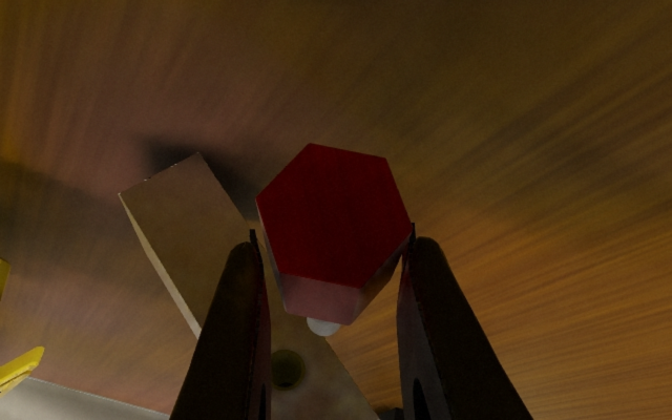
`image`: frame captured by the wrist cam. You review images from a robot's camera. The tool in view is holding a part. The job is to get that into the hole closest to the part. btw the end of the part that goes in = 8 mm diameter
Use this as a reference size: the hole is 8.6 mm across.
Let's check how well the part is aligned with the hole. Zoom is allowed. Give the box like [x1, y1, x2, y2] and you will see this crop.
[250, 240, 430, 420]
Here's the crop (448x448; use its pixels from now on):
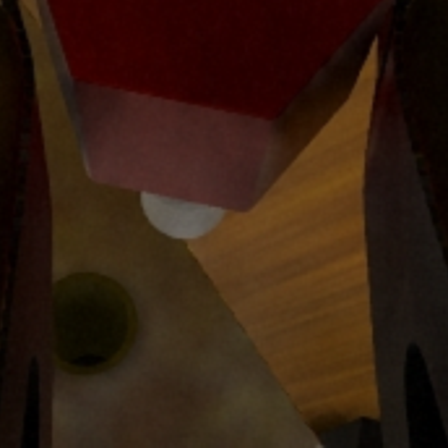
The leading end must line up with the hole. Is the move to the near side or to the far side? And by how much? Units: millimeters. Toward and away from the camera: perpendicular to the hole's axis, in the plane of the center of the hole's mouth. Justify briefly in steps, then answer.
Leading end at [184, 197], hole at [85, 323]
Gap along the axis ≈ 21.9 mm
Pushed straight in, it lands at [178, 266]
Its miss has a component of 58.0 px to the far side
Scale that way ≈ 9.7 px/mm
Offset = 58.0 / 9.7 = 6.0 mm
Answer: 6.0 mm to the near side
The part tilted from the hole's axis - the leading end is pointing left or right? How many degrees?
1° right
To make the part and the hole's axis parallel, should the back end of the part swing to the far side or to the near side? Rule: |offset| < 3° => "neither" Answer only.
Far side
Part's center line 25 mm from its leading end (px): [189, 141]
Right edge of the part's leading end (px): [228, 197]
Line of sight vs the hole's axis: 15°
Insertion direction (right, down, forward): [-0.04, 0.45, 0.89]
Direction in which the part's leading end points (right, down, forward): [-0.03, 0.32, 0.95]
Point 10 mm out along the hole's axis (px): [83, 296]
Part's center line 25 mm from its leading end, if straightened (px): [194, 96]
